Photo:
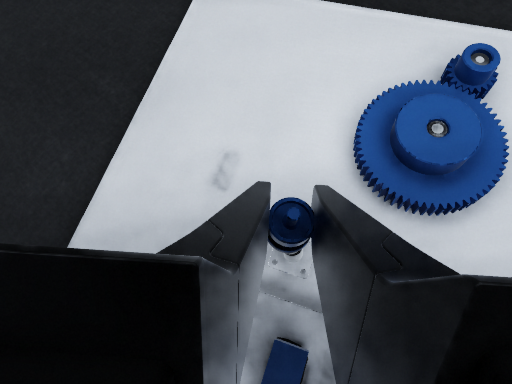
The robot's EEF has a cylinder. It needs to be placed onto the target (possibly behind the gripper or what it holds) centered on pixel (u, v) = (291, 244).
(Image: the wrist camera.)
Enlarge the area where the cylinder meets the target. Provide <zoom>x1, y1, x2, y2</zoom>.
<zoom>240, 180, 350, 290</zoom>
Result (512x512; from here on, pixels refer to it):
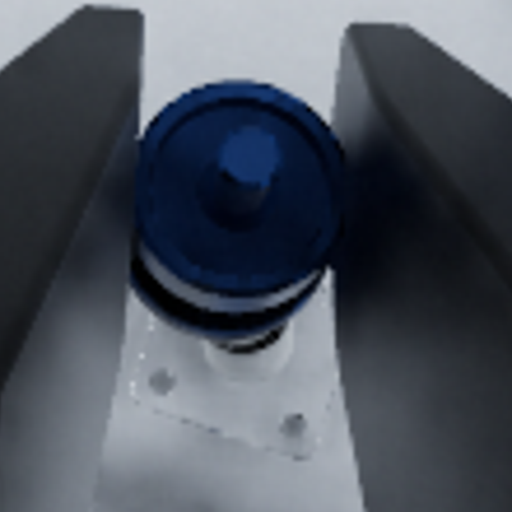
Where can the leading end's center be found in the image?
[222, 234]
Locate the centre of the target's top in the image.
[241, 302]
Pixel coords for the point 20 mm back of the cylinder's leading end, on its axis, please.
[247, 165]
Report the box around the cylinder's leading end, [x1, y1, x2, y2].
[115, 131, 329, 342]
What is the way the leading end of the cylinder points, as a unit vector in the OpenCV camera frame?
[0.01, 0.29, 0.96]
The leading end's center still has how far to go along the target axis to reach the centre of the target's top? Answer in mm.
Unclear when looking along the axis: probably 27 to 42 mm. A look from the side would settle it.
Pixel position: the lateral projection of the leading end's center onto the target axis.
[226, 207]
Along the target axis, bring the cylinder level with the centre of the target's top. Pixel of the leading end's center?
[238, 324]
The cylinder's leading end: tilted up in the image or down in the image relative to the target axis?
Up
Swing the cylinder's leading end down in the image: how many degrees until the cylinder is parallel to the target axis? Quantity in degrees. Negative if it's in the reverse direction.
3
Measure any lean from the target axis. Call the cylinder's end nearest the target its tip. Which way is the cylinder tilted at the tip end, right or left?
Left
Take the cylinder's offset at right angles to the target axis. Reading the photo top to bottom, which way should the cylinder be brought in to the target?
Toward the top
